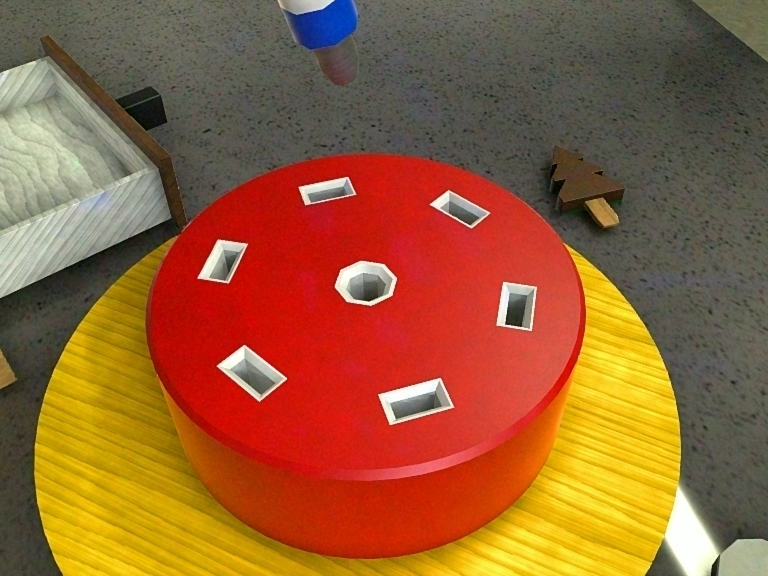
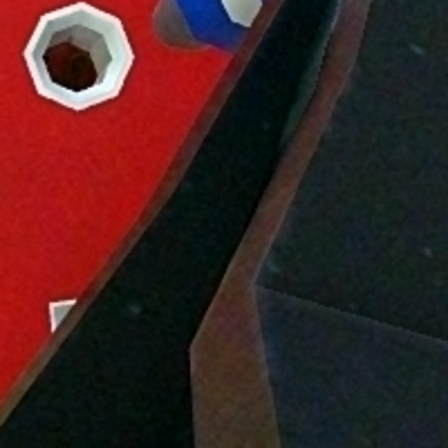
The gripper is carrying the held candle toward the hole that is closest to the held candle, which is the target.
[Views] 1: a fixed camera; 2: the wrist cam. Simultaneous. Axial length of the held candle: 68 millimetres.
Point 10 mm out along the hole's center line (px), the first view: [364, 252]
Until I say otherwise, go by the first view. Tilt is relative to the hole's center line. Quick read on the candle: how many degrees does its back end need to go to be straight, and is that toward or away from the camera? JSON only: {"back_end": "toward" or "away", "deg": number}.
{"back_end": "away", "deg": 5}
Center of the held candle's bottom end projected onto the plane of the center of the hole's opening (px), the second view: [89, 115]
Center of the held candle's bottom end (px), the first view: [345, 76]
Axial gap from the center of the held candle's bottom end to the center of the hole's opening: 50.9 mm
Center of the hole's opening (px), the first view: [365, 282]
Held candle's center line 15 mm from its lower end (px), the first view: [320, 11]
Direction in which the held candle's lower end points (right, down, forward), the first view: [0.27, 0.59, 0.76]
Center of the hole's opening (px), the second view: [79, 55]
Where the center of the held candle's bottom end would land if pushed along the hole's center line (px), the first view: [354, 259]
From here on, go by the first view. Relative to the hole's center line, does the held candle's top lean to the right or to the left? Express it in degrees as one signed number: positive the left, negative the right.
+15
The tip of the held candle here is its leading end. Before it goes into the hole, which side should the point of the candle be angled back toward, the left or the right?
It should be angled back toward the left.
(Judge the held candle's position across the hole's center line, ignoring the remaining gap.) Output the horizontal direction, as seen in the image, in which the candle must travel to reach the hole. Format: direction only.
right
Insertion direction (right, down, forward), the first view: [0.01, 0.69, 0.73]
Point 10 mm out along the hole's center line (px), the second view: [93, 38]
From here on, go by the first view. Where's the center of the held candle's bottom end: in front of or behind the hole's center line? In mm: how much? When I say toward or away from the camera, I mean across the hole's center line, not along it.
Behind, 7.9 mm
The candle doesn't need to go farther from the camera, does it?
No, it doesn't.
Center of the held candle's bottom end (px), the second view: [174, 24]
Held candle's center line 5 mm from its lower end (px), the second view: [196, 12]
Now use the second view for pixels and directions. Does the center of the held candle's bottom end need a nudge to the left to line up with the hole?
Yes
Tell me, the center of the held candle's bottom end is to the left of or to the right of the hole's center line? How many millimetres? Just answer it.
Right, 2.0 mm
